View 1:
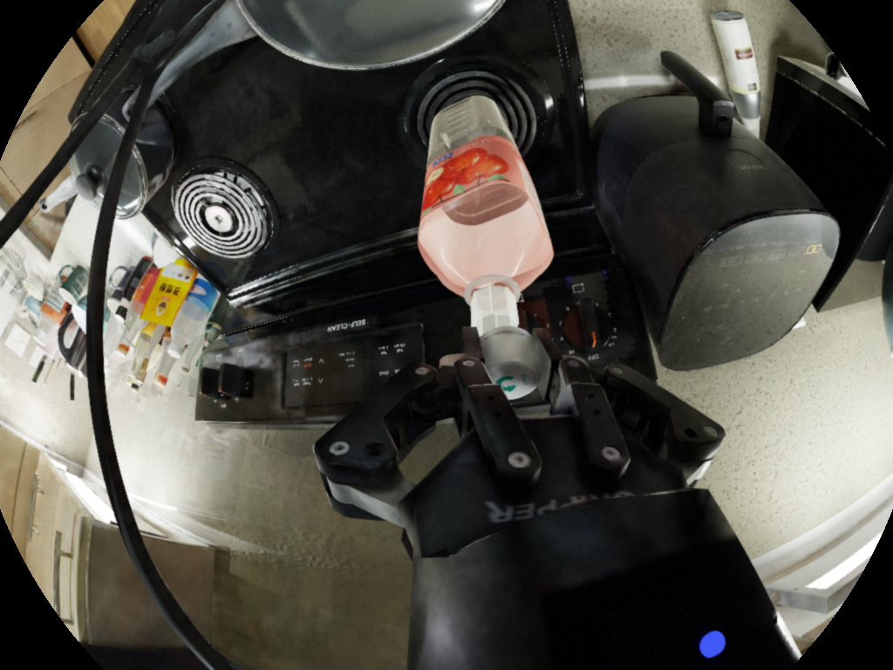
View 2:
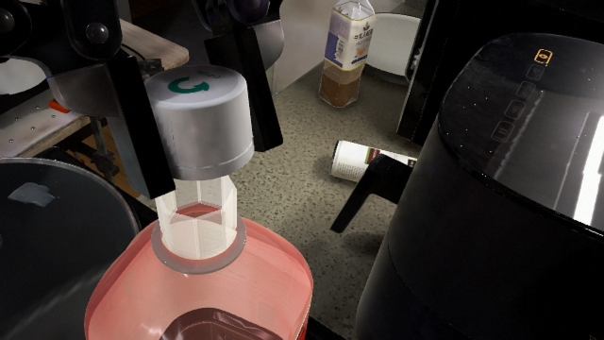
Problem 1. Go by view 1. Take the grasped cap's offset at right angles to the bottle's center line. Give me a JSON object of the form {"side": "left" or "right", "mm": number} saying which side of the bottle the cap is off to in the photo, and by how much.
{"side": "right", "mm": 4.3}
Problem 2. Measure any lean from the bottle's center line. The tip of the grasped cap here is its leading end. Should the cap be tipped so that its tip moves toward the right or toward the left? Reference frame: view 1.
Its tip should move toward the right.
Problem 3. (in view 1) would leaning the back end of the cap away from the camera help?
yes
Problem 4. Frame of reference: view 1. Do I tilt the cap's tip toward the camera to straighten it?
Yes.
